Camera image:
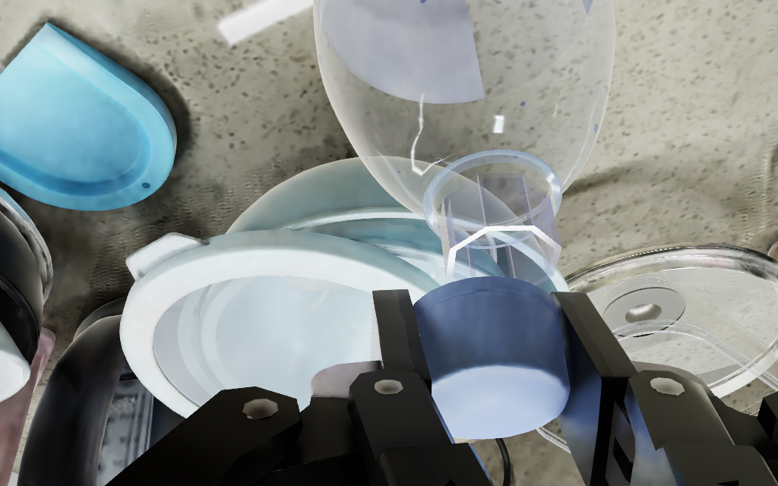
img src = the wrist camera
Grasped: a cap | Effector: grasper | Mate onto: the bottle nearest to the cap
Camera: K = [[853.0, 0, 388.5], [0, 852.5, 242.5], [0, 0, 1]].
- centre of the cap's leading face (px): (481, 321)
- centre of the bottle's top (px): (502, 263)
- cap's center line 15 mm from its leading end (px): (488, 388)
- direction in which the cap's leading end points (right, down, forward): [-0.03, -0.77, 0.63]
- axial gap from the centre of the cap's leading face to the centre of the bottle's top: 13.9 mm
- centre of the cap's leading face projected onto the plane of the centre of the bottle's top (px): (473, 266)
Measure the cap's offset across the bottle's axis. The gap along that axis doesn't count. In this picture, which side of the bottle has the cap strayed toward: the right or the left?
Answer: It has strayed toward the left.
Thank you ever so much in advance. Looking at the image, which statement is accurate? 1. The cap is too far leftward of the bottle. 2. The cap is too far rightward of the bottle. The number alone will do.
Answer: 1
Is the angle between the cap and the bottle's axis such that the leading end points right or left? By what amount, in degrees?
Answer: right, 1 deg
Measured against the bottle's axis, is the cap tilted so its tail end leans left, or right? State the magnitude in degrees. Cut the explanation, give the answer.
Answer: left, 1 deg
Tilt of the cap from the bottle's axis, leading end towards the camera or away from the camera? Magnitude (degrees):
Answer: towards, 1 deg
